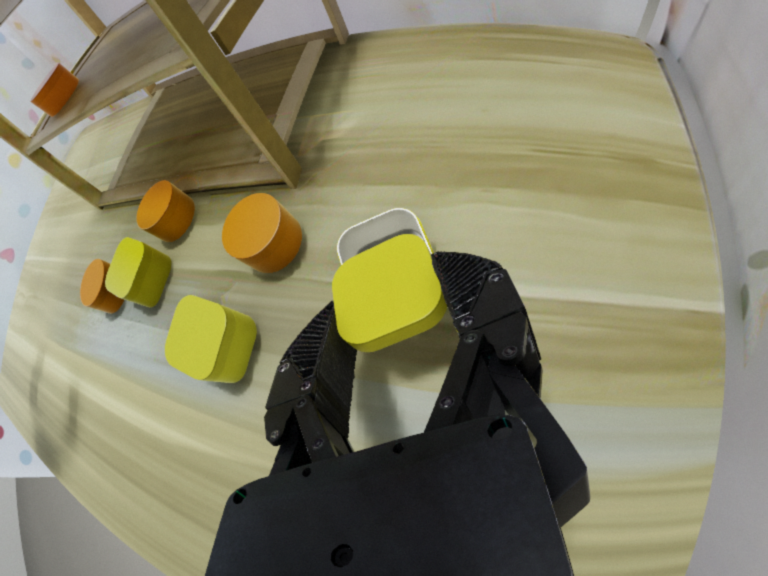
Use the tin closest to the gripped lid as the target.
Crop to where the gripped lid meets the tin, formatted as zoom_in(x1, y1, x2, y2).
zoom_in(230, 120, 560, 450)
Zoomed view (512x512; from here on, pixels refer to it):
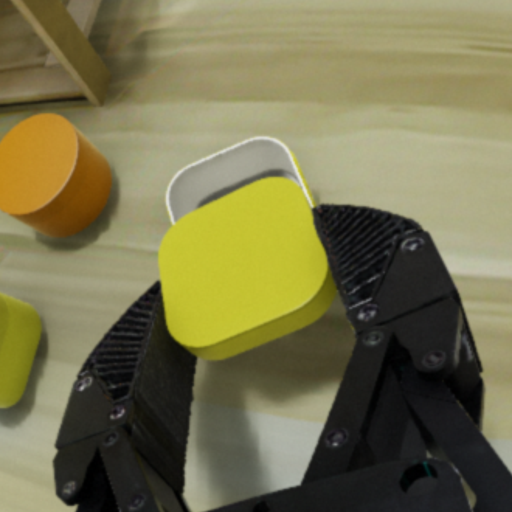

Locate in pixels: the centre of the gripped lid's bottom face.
(249, 273)

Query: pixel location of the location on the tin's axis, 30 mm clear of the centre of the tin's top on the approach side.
(214, 174)

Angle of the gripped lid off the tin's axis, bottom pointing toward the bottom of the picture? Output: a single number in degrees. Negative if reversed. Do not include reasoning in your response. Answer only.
16

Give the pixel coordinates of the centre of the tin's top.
(237, 207)

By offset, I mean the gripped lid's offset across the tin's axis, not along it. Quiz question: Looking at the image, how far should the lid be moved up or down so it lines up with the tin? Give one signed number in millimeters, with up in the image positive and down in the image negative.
+30.2 mm

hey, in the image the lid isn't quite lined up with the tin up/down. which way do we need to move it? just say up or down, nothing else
up

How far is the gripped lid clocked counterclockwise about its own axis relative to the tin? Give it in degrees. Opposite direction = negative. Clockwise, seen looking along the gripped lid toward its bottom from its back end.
-1

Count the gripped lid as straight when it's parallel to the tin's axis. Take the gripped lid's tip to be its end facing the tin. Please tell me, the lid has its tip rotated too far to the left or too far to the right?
Too far to the right.

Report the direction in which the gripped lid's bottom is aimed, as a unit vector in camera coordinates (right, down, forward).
[0.42, 0.51, 0.75]

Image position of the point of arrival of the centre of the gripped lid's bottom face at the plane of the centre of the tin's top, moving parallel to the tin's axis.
(259, 283)

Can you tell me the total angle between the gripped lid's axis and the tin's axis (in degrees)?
19°
